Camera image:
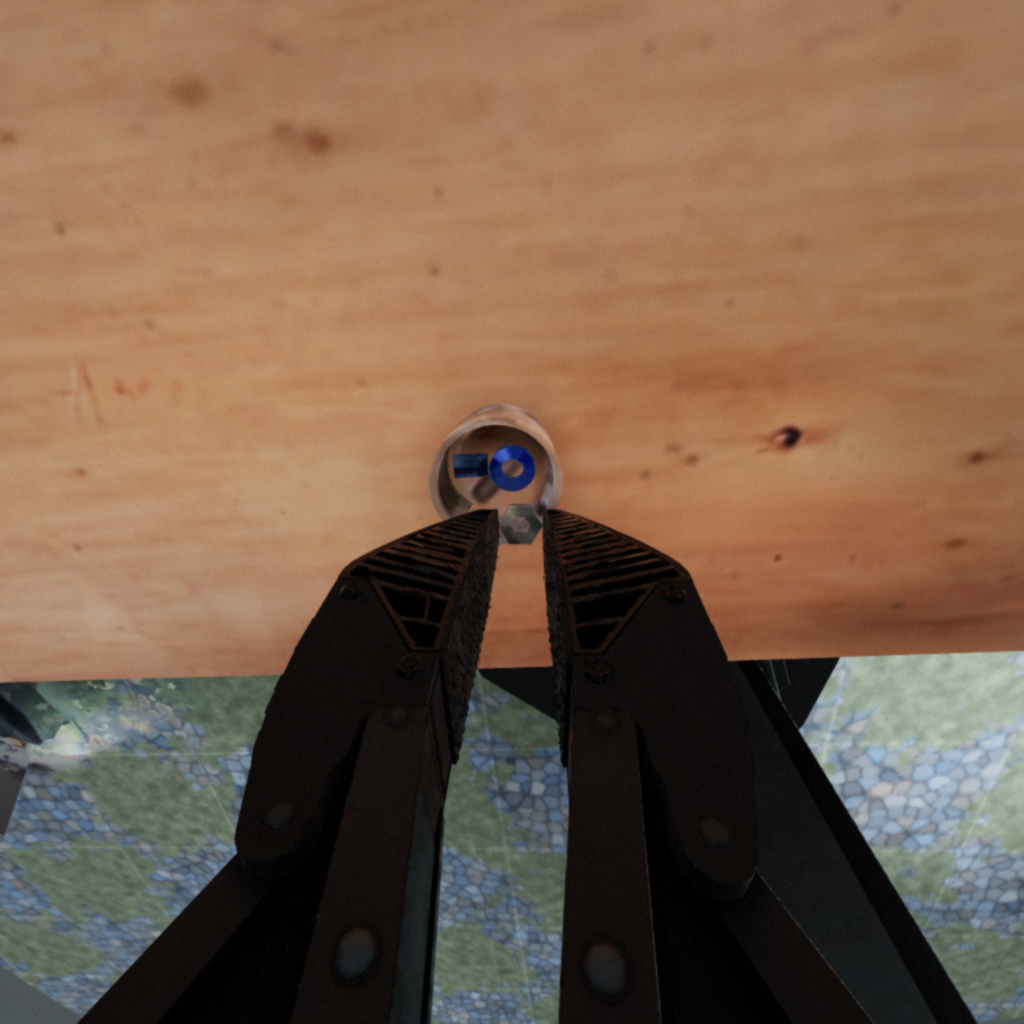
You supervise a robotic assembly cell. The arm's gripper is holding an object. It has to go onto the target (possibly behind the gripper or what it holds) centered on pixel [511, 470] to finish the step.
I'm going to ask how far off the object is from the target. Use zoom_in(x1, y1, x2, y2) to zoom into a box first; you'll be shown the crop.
zoom_in(450, 420, 580, 550)
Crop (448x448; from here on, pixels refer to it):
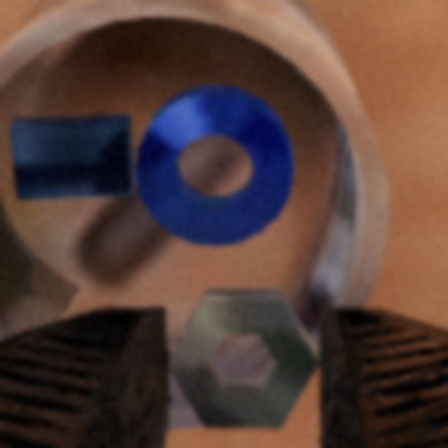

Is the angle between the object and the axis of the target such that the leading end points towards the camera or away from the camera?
Away
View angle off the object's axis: 13°
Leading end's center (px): (244, 351)
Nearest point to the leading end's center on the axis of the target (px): (196, 264)
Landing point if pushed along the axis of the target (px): (254, 249)
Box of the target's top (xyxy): [135, 96, 292, 246]

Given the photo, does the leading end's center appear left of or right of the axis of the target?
Right

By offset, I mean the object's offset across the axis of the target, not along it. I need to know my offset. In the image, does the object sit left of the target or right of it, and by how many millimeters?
Right of it, 5 mm
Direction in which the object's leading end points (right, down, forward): [0.05, -0.20, 0.98]

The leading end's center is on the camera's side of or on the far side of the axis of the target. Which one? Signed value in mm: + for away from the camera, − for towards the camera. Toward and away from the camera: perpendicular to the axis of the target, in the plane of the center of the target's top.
8
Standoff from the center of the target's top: 25 mm
